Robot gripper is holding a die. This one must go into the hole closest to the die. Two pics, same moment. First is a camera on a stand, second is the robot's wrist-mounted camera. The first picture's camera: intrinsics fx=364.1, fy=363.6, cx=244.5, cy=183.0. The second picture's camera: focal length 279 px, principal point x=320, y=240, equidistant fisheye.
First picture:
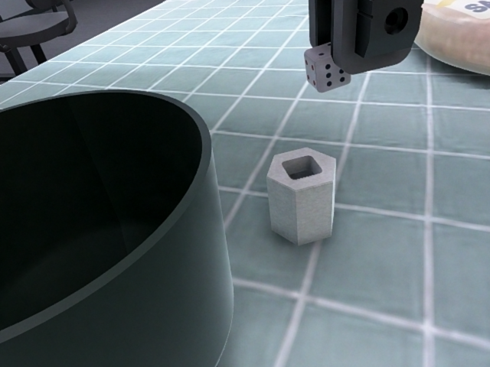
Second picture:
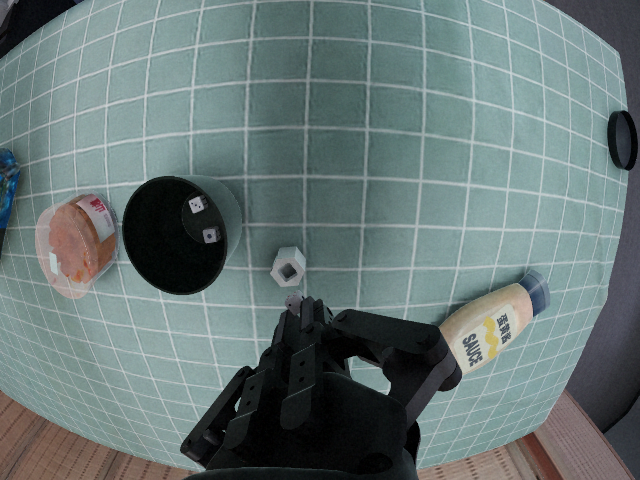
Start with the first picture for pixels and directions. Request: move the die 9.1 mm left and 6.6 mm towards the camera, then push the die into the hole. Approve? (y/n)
No. Swing the die's back end 6 degrees right and 3 degrees away from the camera, pivoting on its leading end. Then make that move, and push it straight in.
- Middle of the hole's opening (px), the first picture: x=301, y=167
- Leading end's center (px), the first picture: x=328, y=83
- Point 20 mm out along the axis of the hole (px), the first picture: x=300, y=117
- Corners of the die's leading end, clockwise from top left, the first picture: x=305, y=82, x=337, y=72, x=353, y=84, x=319, y=96
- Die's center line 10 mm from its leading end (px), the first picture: x=326, y=53
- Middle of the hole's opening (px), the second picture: x=287, y=272
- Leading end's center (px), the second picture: x=297, y=299
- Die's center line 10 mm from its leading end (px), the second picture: x=295, y=305
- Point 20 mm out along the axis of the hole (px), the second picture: x=285, y=283
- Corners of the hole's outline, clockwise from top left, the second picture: x=276, y=270, x=289, y=262, x=298, y=274, x=285, y=282
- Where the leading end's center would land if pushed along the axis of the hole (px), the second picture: x=298, y=281
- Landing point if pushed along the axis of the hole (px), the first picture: x=327, y=156
